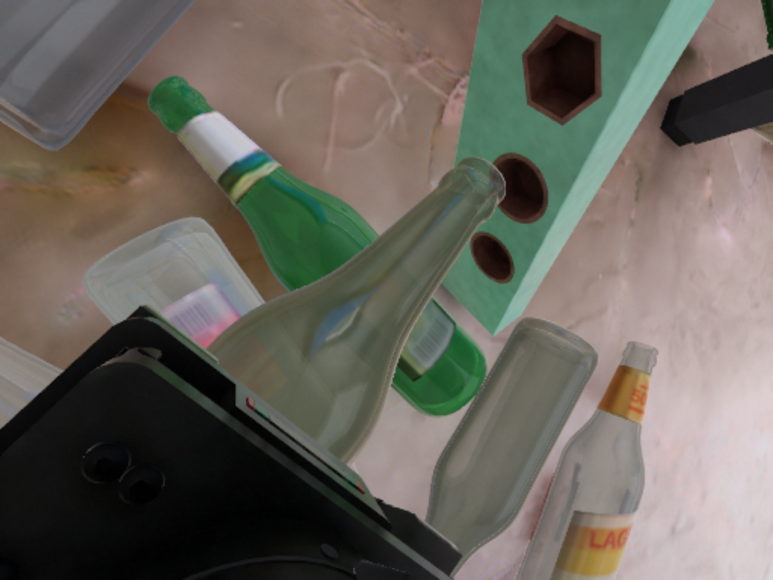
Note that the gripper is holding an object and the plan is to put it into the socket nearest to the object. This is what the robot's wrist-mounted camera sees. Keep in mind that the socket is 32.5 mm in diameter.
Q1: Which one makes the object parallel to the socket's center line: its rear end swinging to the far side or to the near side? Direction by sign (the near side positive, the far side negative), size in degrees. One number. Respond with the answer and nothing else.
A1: +4
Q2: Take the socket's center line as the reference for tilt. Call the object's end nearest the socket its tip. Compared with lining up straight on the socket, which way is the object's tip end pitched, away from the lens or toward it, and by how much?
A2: Toward the lens, 4°
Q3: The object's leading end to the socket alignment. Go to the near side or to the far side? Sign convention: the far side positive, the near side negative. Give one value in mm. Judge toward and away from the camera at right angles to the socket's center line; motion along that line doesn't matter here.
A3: +5.9
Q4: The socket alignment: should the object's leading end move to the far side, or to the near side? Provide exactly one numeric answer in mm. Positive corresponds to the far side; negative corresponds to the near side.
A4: +5.9
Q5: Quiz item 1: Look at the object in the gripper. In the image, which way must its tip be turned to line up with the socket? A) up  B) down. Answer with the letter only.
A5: B
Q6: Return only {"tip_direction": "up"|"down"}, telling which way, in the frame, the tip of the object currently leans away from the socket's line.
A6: {"tip_direction": "up"}
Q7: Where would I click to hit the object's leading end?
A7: x=483, y=177
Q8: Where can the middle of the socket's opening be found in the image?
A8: x=516, y=189
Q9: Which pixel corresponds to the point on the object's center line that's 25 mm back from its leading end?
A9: x=451, y=213
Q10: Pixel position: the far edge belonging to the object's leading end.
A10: x=470, y=186
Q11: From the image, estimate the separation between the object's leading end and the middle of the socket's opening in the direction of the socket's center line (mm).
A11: 19.1
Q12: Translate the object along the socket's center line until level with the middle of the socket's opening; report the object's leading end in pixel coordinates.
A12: x=511, y=162
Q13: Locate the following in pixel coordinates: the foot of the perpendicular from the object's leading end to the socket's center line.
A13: x=489, y=205
